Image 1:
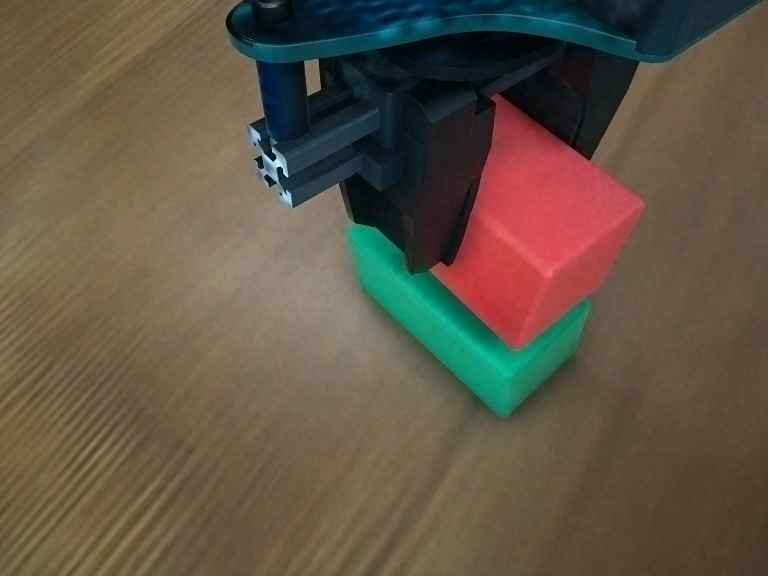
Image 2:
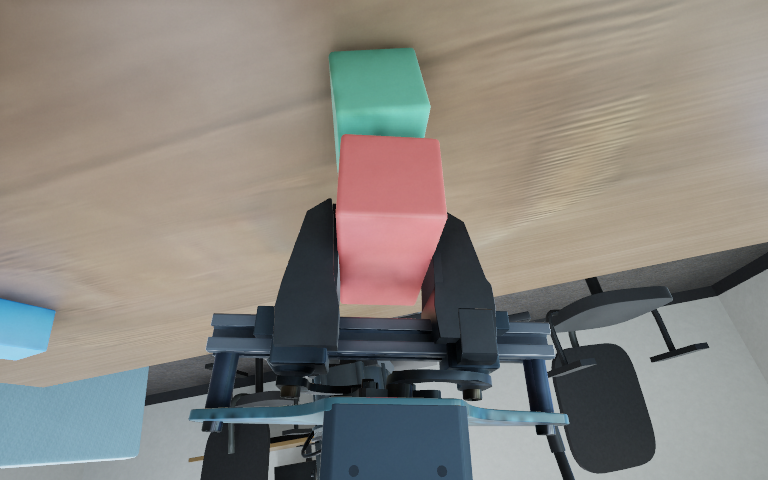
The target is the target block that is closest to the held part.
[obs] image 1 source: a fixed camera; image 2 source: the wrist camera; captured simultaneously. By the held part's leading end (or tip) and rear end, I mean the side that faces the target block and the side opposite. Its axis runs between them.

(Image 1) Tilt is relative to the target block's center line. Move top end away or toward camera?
toward

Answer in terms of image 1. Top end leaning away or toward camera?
away

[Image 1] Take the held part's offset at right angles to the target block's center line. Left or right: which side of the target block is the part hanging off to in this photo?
right

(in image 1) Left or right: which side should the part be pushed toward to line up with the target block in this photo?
left

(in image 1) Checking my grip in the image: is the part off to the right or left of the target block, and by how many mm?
Right, 0.9 mm

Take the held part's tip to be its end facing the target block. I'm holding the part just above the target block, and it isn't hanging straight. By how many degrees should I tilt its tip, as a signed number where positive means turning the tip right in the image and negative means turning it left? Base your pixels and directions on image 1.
8°

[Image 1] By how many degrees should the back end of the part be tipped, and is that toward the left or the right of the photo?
8°, toward the left.

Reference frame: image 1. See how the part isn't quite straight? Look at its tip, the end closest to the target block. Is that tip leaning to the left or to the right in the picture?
Left
